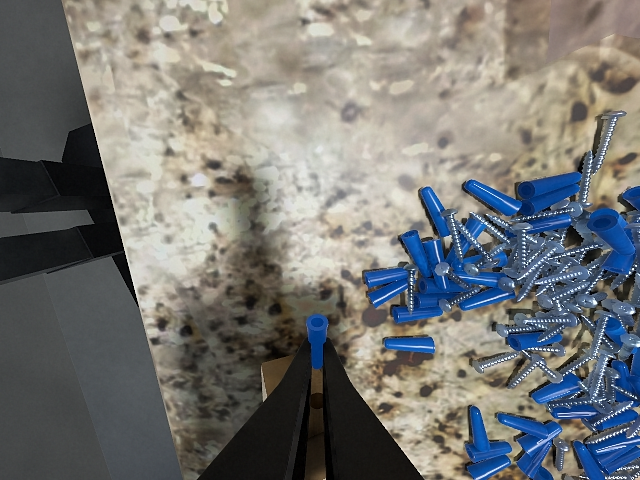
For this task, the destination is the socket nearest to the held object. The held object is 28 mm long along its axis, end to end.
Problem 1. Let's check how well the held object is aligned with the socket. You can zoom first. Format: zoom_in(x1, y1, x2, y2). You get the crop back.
zoom_in(220, 290, 370, 440)
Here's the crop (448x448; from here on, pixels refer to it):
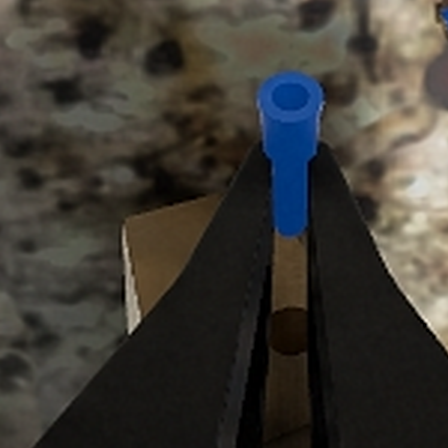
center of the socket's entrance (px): (291, 330)
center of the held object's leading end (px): (290, 225)
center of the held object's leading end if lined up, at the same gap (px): (291, 240)
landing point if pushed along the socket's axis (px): (289, 313)
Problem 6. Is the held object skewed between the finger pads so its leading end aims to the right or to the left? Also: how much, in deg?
0°
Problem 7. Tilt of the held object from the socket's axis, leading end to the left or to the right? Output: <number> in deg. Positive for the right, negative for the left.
0
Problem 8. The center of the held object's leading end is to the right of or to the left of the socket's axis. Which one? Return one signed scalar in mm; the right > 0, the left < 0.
-0.3
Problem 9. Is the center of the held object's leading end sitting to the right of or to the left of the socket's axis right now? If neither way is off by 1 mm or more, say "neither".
neither
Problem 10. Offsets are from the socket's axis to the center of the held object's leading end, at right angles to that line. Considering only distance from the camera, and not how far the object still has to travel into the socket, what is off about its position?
It is too far from the camera
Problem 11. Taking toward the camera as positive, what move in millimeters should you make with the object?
3.0 mm
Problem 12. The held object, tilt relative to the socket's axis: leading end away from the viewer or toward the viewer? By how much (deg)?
away, 14°
